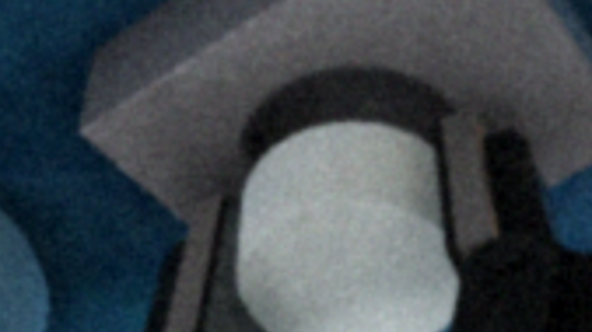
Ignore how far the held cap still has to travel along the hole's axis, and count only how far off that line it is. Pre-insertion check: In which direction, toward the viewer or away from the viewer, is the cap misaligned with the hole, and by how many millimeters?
Away from the viewer, 2 mm

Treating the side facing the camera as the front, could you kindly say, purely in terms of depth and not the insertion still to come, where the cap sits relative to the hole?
Behind it

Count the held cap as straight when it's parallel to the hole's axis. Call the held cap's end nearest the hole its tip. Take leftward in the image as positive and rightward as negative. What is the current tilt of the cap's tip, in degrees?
-3°
